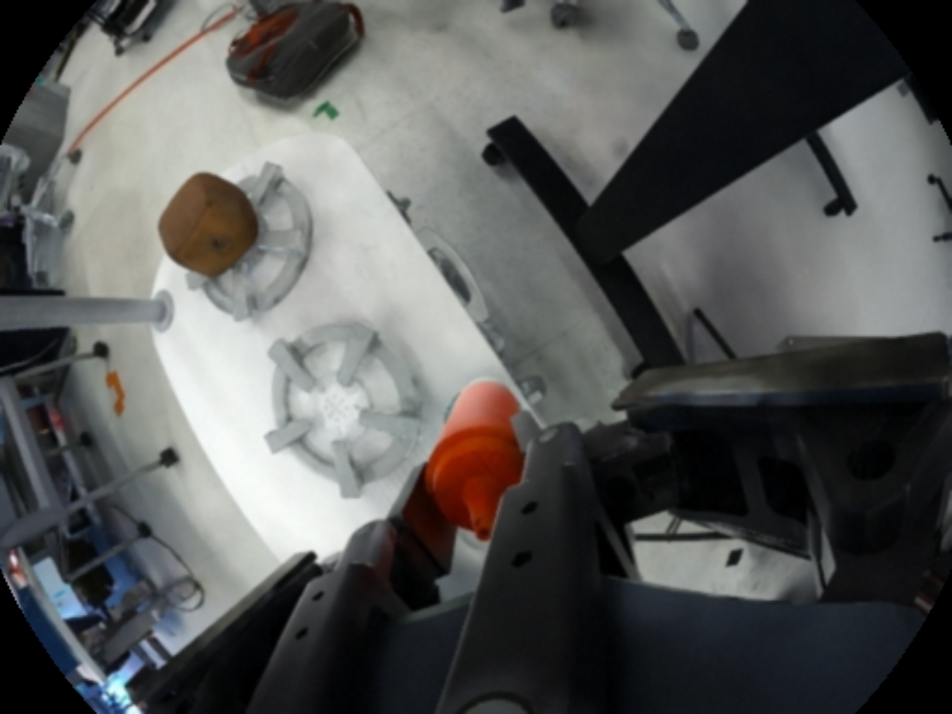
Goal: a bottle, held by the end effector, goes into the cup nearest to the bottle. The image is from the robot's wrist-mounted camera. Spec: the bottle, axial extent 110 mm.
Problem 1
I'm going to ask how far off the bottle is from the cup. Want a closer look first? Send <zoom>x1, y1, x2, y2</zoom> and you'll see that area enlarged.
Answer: <zoom>320, 240, 620, 540</zoom>
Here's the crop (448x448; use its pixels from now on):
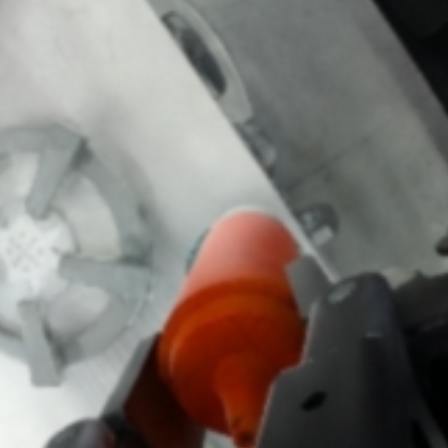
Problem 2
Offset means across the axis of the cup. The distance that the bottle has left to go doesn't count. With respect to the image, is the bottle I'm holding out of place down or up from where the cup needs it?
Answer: up
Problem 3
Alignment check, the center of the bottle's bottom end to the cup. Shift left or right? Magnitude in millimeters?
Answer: left, 1 mm
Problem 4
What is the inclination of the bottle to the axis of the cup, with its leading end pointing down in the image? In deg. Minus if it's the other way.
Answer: -1
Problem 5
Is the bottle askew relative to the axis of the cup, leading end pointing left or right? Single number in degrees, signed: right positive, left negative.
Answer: -1
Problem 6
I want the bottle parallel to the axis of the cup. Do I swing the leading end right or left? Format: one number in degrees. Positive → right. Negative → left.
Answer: 1
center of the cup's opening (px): (246, 278)
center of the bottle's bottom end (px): (249, 259)
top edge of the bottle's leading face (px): (249, 210)
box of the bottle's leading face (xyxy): [200, 211, 298, 305]
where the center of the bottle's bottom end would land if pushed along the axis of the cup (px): (250, 250)
